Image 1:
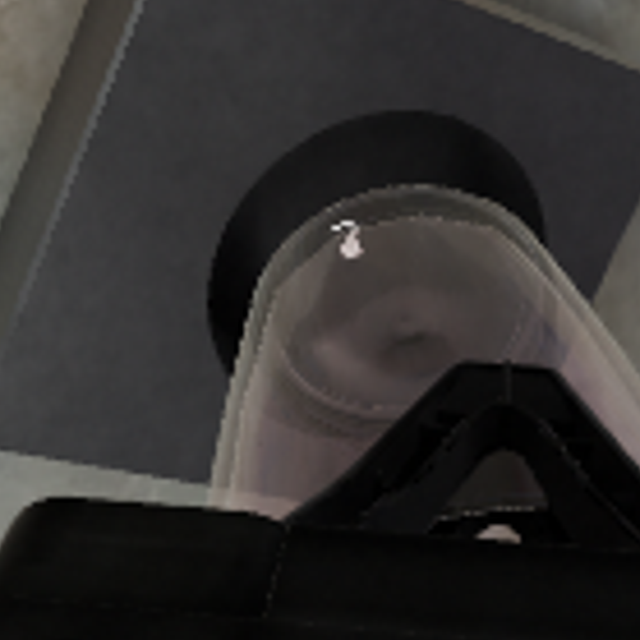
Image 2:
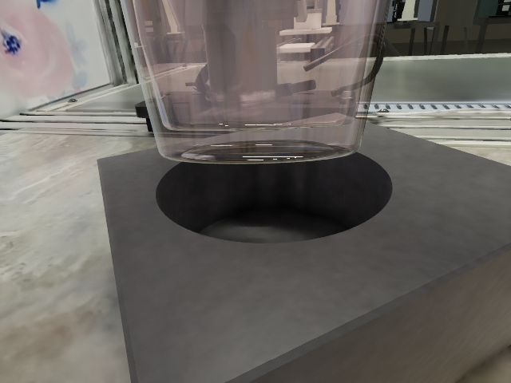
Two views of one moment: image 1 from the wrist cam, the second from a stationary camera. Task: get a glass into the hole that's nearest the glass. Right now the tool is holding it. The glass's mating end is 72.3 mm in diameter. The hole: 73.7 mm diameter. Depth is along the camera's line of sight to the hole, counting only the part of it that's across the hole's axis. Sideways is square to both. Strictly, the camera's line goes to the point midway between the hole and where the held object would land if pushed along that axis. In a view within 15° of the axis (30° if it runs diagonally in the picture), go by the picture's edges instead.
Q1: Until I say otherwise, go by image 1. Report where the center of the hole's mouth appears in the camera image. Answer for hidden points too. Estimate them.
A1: [385, 280]

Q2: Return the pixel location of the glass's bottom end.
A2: [404, 311]

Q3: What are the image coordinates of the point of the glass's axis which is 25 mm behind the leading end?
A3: [421, 396]

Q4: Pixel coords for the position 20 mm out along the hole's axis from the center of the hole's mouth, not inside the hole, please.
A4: [420, 326]

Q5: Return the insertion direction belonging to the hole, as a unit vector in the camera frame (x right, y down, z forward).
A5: [-0.34, -0.28, 0.90]

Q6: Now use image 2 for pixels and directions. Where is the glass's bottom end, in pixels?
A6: [259, 153]

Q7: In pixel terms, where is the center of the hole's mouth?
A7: [271, 175]

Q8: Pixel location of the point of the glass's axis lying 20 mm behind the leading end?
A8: [257, 88]

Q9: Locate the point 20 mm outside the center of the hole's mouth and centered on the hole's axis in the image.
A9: [269, 115]

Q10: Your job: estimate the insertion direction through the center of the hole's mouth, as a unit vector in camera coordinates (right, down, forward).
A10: [0.06, 0.89, 0.46]

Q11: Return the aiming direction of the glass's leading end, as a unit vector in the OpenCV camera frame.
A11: [0.03, 0.98, 0.20]

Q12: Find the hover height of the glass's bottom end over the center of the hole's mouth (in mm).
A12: 7.6

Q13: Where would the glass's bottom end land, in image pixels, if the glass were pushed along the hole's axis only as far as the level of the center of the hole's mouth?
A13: [260, 174]

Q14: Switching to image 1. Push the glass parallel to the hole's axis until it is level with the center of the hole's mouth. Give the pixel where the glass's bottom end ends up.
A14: [391, 294]

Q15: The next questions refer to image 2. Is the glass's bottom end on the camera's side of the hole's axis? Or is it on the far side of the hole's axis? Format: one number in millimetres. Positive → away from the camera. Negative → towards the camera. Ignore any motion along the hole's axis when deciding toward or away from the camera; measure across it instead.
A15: 1.2

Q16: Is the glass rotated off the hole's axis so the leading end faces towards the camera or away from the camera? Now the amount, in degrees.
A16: 15.5° towards

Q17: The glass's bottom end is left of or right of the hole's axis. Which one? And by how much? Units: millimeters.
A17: 3.6 mm left

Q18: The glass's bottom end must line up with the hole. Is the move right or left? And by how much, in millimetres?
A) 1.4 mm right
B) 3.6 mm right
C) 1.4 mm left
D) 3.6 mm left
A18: B

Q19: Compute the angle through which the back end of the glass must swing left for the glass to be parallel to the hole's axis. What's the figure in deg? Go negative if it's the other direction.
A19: 1.4
